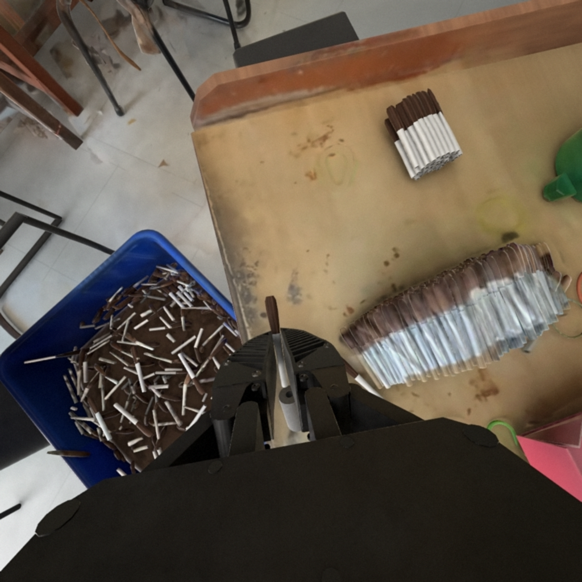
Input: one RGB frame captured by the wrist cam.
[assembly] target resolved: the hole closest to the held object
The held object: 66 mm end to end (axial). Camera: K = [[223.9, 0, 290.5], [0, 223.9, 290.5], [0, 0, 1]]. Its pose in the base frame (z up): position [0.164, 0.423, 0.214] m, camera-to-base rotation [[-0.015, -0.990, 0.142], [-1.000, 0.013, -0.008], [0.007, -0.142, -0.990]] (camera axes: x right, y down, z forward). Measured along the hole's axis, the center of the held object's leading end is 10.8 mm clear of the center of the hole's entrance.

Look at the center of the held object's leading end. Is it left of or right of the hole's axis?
left
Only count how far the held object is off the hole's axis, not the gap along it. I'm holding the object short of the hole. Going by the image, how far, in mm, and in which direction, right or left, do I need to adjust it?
1 mm, right
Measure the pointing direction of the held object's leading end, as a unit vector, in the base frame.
[-0.93, -0.14, -0.34]
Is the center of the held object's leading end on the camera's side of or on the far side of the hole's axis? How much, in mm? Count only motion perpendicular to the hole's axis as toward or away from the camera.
1 mm to the camera's side
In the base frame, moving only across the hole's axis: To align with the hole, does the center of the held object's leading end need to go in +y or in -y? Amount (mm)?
1 mm -y
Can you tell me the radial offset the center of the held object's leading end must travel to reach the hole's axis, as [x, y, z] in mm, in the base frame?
[0.8, -0.9, -0.9]
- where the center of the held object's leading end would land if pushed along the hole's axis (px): [288, 395]
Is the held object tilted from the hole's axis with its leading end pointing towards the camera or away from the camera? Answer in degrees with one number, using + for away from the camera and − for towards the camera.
-13
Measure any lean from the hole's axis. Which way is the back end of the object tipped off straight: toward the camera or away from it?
The back end is tipped away from the camera.
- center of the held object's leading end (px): [285, 385]
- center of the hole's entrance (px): [289, 394]
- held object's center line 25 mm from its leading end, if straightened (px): [276, 359]
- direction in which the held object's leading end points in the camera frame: [0.15, 0.97, 0.20]
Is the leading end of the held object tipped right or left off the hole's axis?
left
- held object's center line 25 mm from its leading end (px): [279, 353]
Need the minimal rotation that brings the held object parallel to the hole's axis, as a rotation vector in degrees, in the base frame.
[0, -14, 4]
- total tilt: 14°
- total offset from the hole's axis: 1 mm
